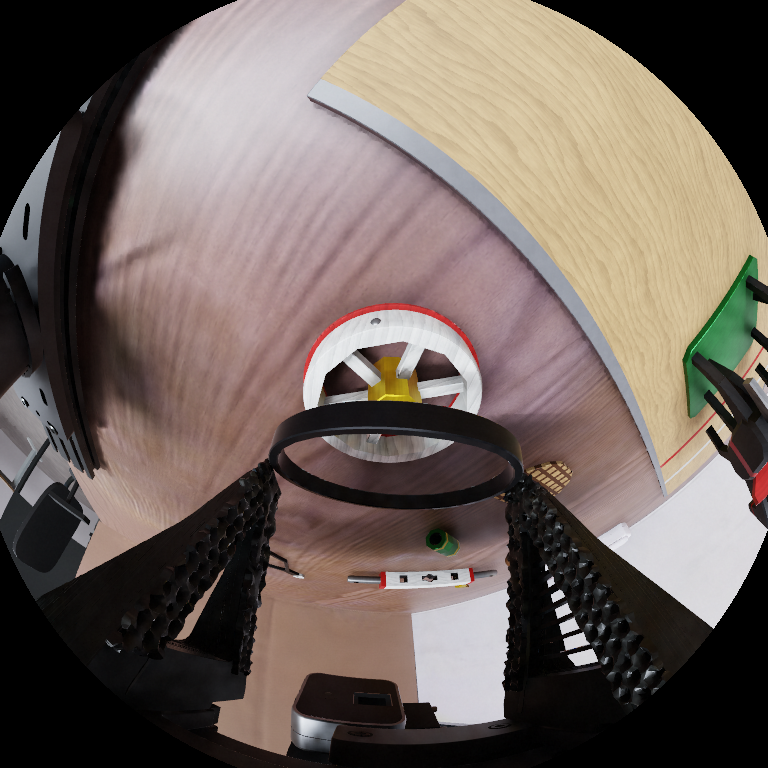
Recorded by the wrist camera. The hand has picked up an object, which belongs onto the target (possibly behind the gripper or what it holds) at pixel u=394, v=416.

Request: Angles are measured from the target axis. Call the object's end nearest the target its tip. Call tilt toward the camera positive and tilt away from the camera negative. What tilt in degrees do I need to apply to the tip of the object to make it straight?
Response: -16°
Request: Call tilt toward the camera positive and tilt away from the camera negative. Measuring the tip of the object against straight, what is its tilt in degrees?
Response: +16°
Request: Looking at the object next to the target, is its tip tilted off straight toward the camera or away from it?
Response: Its tip is tilted off toward the camera.
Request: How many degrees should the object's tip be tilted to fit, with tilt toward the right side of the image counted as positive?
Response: -7°
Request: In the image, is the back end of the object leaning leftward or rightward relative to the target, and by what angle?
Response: Leftward, 7°
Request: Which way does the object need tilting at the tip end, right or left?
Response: Left
